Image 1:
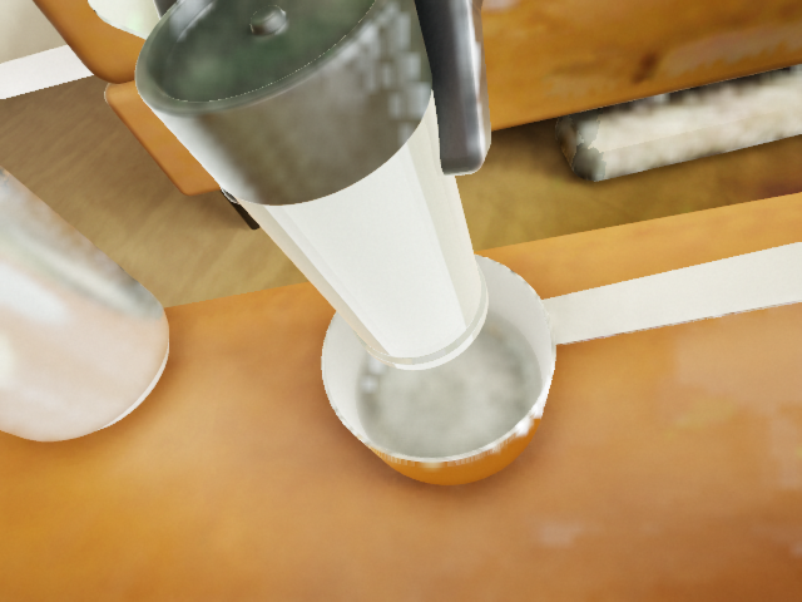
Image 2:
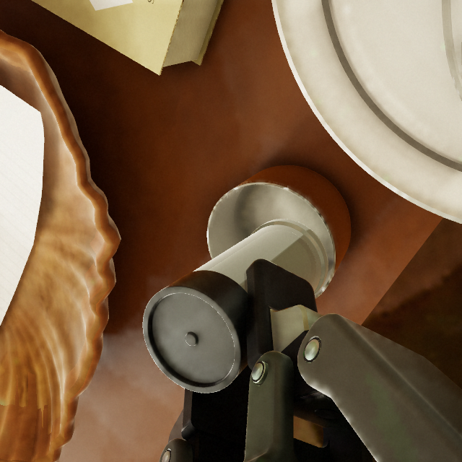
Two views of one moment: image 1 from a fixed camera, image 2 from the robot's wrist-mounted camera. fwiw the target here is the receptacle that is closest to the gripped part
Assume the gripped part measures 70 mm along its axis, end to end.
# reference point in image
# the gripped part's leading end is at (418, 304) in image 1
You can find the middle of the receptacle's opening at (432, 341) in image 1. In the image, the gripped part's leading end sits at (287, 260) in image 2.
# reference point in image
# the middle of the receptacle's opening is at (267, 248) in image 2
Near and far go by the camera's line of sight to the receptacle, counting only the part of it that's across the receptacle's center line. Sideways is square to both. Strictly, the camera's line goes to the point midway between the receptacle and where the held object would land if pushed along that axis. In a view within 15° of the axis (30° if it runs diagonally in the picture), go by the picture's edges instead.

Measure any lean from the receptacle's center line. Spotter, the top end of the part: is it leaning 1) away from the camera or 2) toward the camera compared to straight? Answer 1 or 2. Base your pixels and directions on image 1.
2

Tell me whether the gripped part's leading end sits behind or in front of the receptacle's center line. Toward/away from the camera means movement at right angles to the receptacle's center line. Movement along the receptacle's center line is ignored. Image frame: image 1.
Behind

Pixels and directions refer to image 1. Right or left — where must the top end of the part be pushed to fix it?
It must be pushed to the right.

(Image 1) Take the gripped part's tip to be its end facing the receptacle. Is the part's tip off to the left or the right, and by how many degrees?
The right, 5°
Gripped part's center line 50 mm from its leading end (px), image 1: (335, 148)
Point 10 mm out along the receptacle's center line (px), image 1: (426, 319)
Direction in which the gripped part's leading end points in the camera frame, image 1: [0.27, 0.46, 0.84]
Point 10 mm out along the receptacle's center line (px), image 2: (257, 259)
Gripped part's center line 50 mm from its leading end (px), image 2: (224, 311)
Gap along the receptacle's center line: 2.6 mm
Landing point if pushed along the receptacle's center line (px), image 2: (289, 257)
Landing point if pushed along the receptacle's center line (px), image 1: (420, 310)

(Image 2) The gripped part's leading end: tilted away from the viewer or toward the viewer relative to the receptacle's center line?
Away

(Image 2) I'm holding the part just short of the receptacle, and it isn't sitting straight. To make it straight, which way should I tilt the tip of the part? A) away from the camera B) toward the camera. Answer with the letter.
B
